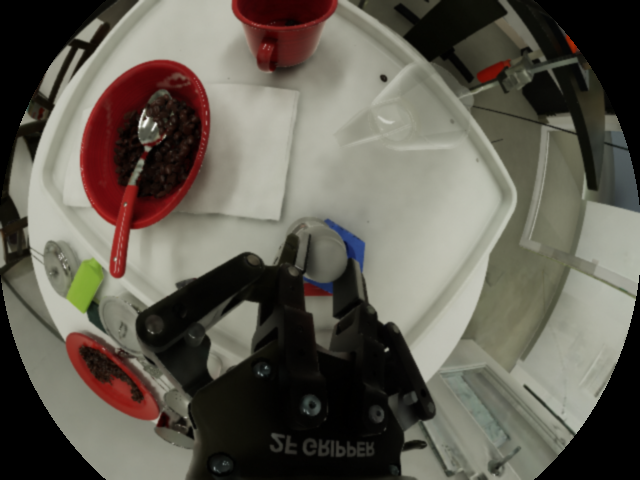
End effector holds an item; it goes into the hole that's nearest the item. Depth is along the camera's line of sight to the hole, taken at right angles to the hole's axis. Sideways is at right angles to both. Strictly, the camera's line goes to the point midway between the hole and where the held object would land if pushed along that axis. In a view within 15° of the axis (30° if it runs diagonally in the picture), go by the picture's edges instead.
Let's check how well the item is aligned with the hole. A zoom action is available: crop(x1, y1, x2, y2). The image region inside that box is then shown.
crop(210, 140, 380, 310)
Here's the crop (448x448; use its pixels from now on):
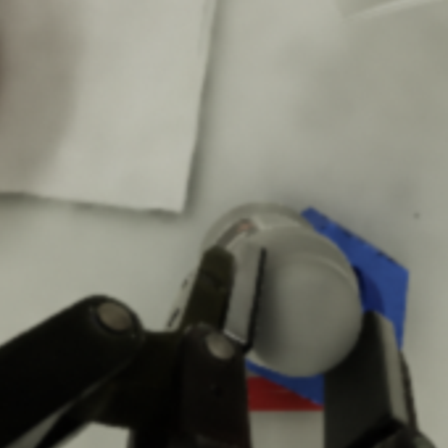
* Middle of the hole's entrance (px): (325, 319)
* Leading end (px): (260, 265)
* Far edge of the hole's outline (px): (350, 367)
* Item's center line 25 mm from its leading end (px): (273, 281)
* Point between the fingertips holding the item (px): (296, 304)
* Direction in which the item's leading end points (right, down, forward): [-0.20, -0.19, 0.96]
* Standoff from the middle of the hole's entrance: 3.9 mm
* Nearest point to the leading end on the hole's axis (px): (328, 323)
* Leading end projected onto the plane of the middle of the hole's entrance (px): (259, 262)

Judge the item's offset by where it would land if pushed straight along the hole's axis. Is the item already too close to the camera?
Yes

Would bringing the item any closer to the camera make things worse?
Yes
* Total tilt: 4.3°
